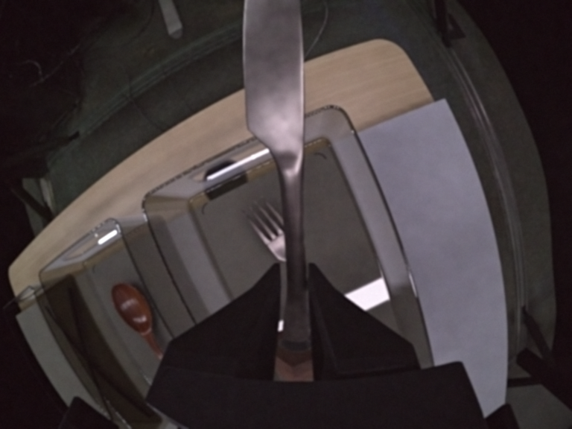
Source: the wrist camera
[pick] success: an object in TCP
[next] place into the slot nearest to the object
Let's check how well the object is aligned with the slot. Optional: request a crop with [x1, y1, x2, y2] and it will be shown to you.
[230, 280, 330, 380]
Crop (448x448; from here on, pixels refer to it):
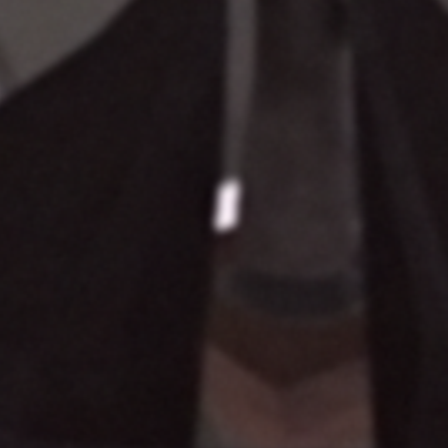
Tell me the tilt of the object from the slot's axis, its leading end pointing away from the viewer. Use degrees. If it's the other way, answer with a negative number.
-4.9
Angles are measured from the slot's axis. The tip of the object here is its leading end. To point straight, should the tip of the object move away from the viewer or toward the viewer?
away
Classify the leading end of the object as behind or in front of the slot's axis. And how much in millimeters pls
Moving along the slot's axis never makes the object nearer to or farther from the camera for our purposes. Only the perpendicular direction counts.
in front, 2.9 mm
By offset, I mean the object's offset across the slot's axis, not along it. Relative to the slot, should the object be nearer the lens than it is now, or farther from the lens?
Farther
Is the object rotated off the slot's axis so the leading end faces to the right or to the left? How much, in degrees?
left, 1.5°
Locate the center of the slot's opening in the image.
(293,289)
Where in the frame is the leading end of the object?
(294,272)
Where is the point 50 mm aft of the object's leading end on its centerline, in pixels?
(285,56)
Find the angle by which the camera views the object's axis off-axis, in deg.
30.5°
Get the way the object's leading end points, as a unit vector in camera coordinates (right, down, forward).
[0.05, 0.86, 0.51]
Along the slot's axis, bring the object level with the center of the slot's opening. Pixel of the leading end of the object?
(297,305)
